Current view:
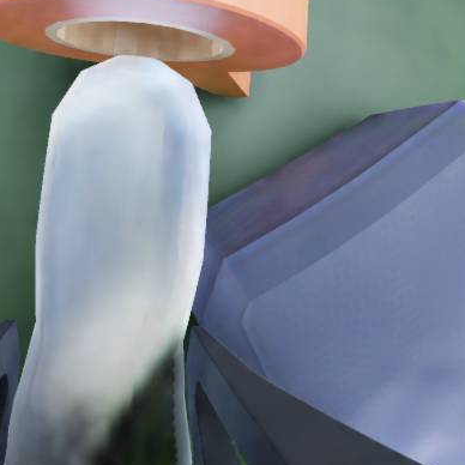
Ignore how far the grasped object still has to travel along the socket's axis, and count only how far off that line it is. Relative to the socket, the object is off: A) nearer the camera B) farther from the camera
B
